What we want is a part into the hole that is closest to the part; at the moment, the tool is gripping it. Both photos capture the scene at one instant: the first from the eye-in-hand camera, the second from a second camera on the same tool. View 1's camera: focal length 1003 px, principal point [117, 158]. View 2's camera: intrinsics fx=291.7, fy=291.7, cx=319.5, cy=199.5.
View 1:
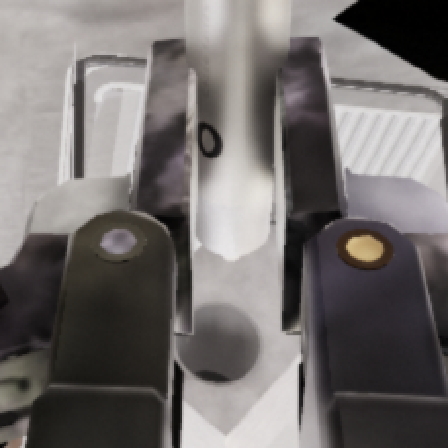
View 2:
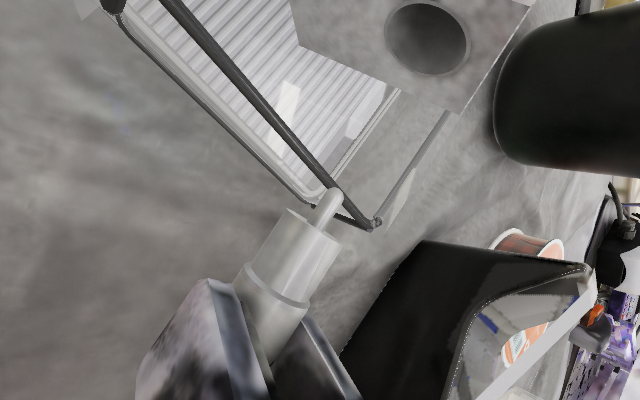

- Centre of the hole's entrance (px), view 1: [217, 343]
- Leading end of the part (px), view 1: [230, 256]
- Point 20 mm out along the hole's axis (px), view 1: [226, 296]
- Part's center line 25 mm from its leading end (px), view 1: [233, 156]
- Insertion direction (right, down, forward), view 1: [0.00, 0.58, 0.81]
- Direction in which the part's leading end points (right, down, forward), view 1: [0.07, 0.68, 0.73]
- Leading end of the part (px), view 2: [339, 188]
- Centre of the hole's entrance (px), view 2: [424, 42]
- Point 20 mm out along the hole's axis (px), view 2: [376, 120]
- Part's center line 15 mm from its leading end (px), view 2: [294, 258]
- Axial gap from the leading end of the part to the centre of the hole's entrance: 35.2 mm
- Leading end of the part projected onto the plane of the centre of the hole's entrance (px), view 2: [427, 44]
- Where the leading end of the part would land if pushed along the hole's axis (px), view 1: [214, 345]

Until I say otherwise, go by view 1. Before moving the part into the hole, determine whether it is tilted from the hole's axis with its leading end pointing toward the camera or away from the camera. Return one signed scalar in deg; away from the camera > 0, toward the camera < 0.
-6

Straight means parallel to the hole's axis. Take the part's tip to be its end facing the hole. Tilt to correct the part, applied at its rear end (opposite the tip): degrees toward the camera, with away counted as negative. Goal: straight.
6°

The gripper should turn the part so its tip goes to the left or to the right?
So the tip goes to the left.

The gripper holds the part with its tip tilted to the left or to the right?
The tip is tilted to the right.

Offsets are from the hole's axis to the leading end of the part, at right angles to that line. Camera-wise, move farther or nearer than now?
Farther

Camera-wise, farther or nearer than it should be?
Nearer

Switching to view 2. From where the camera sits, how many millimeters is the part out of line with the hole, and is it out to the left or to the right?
0.8 mm, to the right

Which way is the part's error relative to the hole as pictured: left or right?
Right

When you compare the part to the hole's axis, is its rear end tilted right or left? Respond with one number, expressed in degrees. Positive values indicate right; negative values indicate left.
-1
